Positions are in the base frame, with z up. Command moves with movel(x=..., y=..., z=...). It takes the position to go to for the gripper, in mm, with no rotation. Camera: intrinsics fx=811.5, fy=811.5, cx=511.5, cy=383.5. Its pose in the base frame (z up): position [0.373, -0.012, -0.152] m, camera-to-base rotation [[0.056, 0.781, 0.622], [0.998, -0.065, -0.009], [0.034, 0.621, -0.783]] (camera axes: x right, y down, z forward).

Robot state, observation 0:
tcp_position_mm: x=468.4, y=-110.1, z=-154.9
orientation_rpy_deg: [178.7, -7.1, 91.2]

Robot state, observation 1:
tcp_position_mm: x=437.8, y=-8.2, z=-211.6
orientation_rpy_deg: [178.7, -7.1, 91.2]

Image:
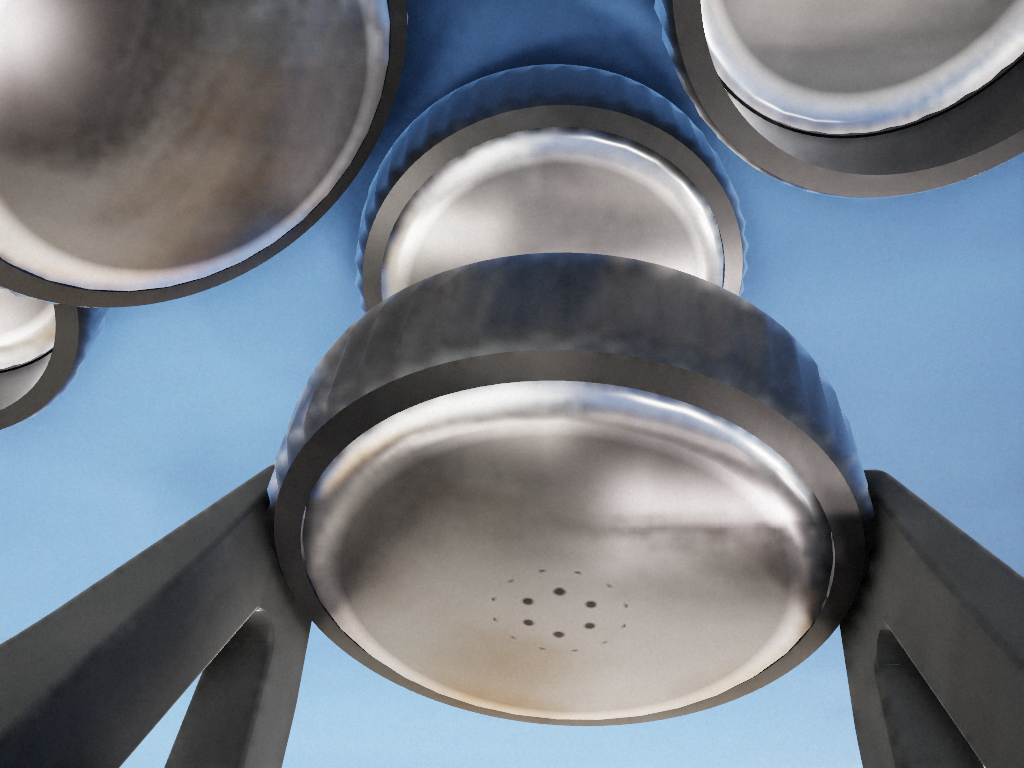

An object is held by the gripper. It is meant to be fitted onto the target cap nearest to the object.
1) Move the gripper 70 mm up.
movel(x=437.8, y=-8.2, z=-141.6)
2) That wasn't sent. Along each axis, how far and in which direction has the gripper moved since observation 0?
x=-30.6, y=101.9, z=-56.7
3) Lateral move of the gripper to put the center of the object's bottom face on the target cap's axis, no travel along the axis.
movel(x=438.3, y=-6.6, z=-211.6)
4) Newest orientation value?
[178.7, -7.1, 91.2]
